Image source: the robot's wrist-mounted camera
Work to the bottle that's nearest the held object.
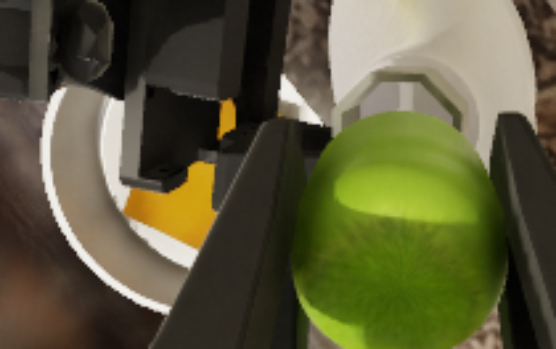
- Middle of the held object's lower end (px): (400, 197)
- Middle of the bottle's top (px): (396, 138)
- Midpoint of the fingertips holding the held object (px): (397, 139)
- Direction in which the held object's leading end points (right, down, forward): [-0.09, -0.29, 0.95]
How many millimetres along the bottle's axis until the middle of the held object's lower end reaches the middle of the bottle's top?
Unclear when looking along the axis: about 3 to 14 mm. A side view would help.
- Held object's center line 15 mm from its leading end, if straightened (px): (378, 228)
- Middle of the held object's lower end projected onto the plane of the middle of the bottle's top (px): (406, 189)
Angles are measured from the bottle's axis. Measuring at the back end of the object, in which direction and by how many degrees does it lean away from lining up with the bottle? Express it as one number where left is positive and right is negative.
-11°
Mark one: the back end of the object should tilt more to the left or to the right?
left
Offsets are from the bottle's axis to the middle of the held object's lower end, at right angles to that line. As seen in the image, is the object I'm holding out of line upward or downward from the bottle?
downward
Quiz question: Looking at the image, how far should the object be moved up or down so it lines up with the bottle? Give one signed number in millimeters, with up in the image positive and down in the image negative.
+8.0 mm
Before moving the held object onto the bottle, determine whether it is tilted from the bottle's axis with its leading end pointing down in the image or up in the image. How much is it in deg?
4° up
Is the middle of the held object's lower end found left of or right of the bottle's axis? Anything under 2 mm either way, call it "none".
none
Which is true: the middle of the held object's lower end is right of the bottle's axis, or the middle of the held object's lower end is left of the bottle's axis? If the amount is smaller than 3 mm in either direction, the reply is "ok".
ok
